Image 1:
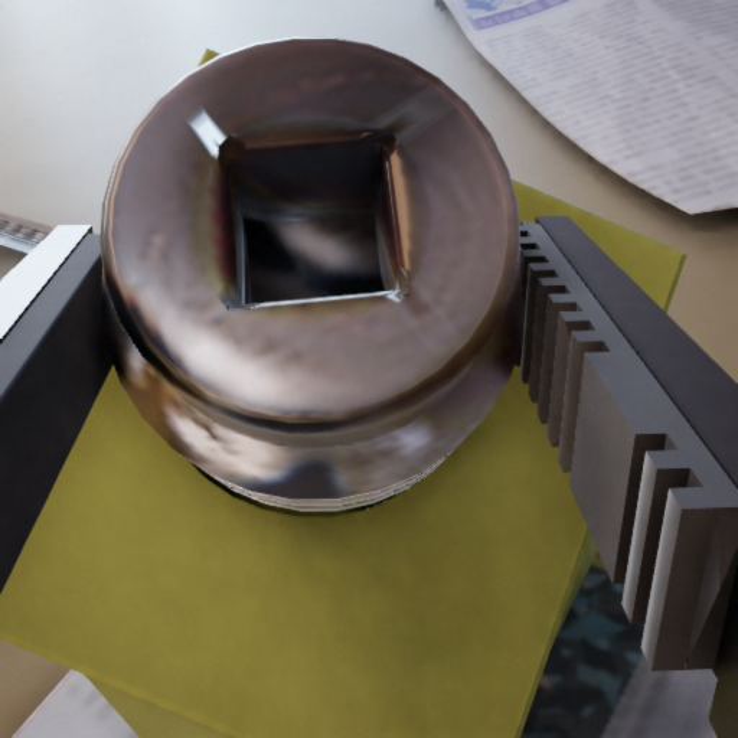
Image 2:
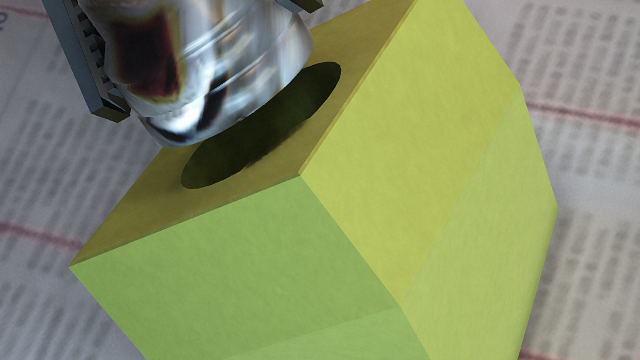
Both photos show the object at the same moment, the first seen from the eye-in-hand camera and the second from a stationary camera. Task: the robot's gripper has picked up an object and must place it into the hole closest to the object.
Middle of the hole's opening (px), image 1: [316, 347]
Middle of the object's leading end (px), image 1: [320, 337]
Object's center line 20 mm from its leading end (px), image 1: [316, 286]
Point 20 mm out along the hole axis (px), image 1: [323, 308]
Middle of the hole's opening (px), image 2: [259, 123]
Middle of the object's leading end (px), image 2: [235, 91]
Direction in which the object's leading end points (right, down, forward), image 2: [0.52, 0.77, 0.36]
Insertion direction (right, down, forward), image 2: [0.57, 0.75, 0.32]
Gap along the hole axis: 9.3 mm
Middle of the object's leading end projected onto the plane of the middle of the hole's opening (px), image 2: [259, 122]
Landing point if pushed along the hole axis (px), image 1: [317, 352]

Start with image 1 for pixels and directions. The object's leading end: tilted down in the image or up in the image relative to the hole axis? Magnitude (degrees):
1° down

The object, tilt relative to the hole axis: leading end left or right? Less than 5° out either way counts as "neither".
neither

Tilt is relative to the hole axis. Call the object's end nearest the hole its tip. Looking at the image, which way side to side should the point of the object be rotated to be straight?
Left

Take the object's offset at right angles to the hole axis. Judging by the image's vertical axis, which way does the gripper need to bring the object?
Up
